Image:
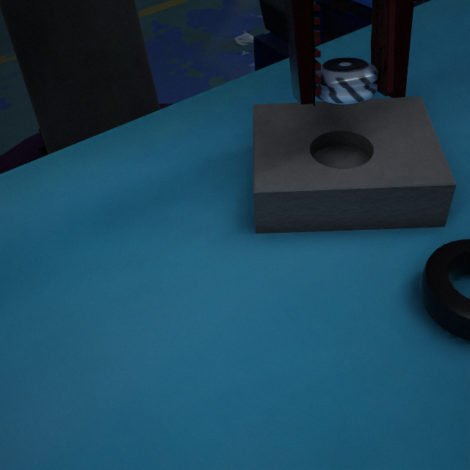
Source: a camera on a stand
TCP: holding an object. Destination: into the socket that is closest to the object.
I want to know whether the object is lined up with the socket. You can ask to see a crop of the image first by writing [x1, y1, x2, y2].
[270, 30, 460, 220]
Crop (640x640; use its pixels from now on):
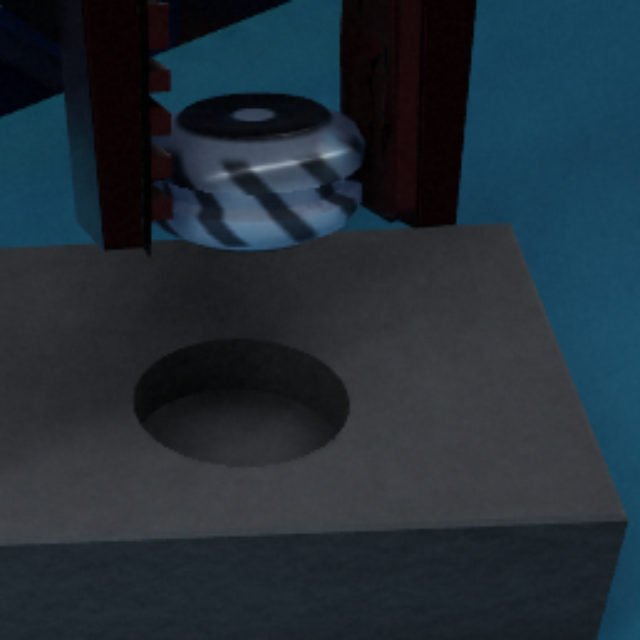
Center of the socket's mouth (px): (240, 400)
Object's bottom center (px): (249, 227)
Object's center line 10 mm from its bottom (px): (252, 133)
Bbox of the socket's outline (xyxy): [133, 339, 349, 466]
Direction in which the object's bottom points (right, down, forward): [0.07, 0.84, 0.54]
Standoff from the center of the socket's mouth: 20.6 mm
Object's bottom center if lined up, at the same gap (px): (252, 240)
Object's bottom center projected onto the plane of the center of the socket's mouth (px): (237, 386)
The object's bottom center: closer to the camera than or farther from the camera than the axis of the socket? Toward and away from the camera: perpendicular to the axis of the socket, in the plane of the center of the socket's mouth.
Farther
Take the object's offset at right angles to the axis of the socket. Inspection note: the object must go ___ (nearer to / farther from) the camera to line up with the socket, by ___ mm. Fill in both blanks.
Nearer to, 2.5 mm
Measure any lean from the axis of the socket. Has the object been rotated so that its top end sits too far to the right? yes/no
no
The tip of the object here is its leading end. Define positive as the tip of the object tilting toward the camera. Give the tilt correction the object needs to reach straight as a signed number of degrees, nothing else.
-12
